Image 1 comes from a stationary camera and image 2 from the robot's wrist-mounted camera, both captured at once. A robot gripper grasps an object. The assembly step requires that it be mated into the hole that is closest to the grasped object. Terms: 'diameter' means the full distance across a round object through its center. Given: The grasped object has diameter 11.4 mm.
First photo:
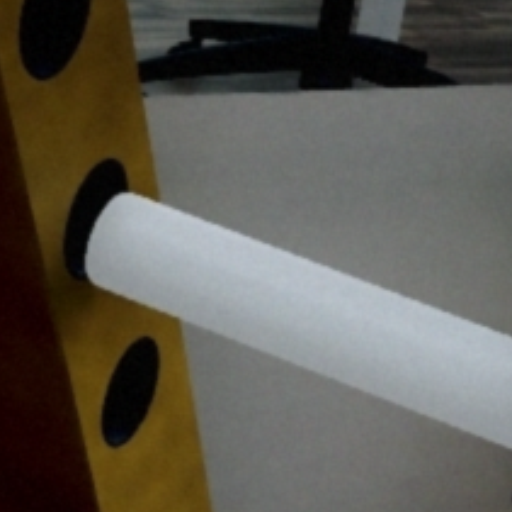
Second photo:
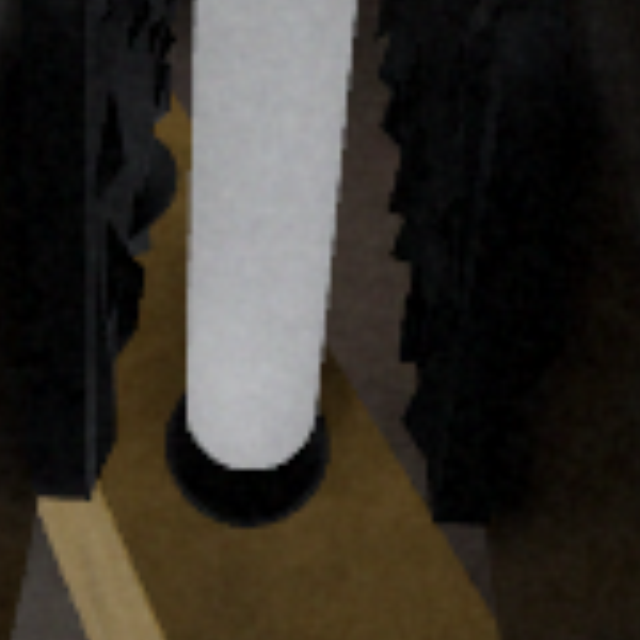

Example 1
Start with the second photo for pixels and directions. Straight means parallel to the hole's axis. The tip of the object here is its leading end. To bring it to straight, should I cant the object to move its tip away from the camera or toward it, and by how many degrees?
Tip away from the camera, 4°
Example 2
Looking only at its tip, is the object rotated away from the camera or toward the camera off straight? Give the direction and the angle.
Toward the camera, 4°
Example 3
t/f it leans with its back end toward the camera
false
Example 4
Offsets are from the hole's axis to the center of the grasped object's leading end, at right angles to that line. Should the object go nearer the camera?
Yes
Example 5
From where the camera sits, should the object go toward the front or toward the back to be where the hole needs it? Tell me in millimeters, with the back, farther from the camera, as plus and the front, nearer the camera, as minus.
-2 mm
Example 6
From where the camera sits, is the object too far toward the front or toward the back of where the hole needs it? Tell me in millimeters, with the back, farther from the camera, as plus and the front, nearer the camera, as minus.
+2 mm
